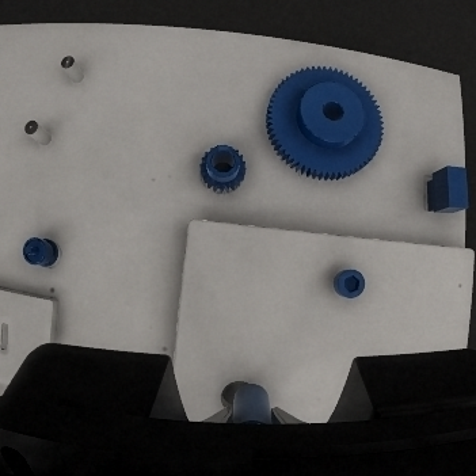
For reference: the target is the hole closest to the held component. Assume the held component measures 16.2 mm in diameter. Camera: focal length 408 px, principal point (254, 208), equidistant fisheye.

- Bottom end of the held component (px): (251, 399)
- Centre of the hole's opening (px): (238, 398)
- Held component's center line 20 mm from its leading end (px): (251, 413)
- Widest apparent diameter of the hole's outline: 36 px
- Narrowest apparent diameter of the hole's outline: 33 px
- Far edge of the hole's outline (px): (242, 414)
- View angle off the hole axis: 17 degrees
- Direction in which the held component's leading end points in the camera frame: [-0.01, 0.16, 0.99]
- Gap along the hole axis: 2.0 mm
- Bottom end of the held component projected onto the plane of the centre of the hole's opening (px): (251, 398)
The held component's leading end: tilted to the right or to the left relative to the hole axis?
Right
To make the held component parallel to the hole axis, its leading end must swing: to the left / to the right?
Left
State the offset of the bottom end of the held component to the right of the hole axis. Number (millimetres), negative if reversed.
+5.6
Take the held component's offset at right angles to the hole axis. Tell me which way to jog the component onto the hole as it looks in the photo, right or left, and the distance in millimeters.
Left, 5.6 millimeters
